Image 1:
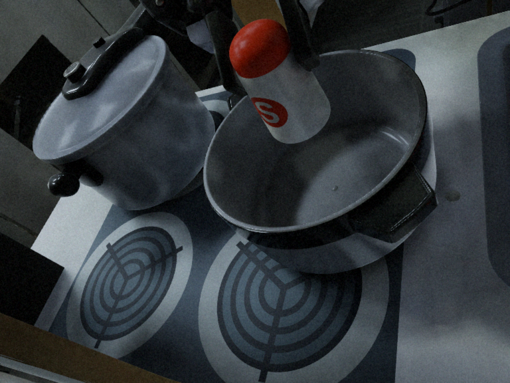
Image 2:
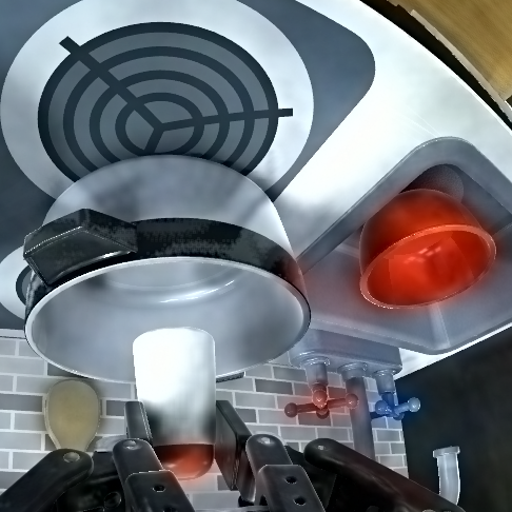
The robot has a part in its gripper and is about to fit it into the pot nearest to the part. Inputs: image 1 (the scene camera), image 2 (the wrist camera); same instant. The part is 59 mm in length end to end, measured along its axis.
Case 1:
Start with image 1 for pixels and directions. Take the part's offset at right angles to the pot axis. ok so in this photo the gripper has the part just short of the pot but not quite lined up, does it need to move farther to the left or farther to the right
farther to the left
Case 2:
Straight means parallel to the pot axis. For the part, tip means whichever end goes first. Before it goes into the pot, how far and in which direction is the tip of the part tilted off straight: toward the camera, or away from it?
4° away from the camera
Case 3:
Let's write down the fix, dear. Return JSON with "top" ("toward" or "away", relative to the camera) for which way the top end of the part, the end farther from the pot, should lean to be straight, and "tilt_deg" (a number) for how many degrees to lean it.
{"top": "away", "tilt_deg": 4}
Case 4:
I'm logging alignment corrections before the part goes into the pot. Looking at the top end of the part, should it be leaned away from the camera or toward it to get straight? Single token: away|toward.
away
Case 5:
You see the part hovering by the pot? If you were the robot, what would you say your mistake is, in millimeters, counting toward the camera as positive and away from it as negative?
-4.9 mm
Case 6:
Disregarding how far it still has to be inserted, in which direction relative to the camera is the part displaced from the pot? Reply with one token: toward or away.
away
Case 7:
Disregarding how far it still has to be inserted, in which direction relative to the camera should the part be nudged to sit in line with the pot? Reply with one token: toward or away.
toward
